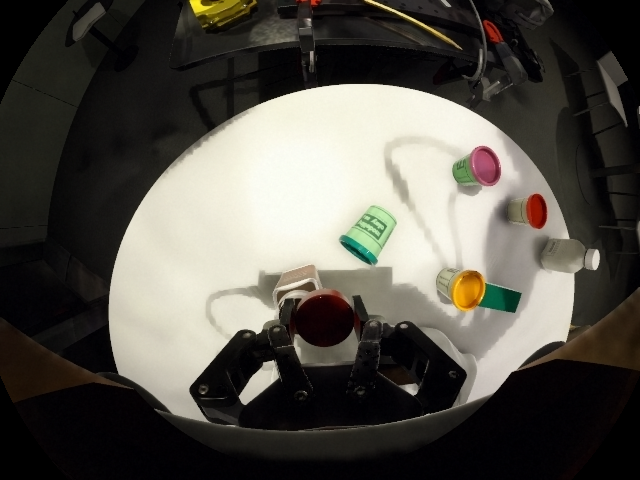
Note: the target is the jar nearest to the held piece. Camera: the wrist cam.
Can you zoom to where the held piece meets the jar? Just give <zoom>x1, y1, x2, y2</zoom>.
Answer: <zoom>250, 220, 410, 380</zoom>
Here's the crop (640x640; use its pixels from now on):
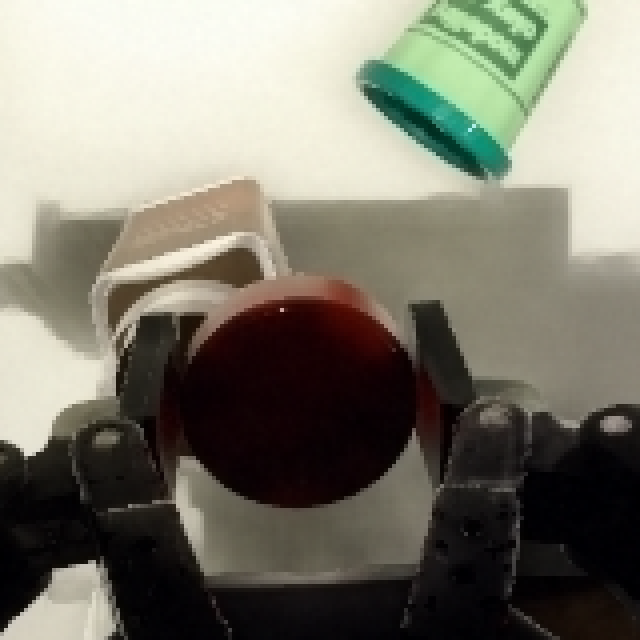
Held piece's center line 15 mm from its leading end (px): (300, 411)
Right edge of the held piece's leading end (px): (409, 378)
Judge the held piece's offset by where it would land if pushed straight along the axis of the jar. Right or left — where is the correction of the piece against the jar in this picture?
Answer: Left
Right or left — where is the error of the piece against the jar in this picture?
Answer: Right
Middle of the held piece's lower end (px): (297, 379)
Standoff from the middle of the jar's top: 4.3 mm
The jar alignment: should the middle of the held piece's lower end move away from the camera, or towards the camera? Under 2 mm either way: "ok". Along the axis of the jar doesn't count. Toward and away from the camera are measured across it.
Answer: Away
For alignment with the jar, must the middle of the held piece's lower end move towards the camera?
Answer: No
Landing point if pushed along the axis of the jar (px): (296, 370)
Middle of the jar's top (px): (195, 388)
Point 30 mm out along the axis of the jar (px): (186, 454)
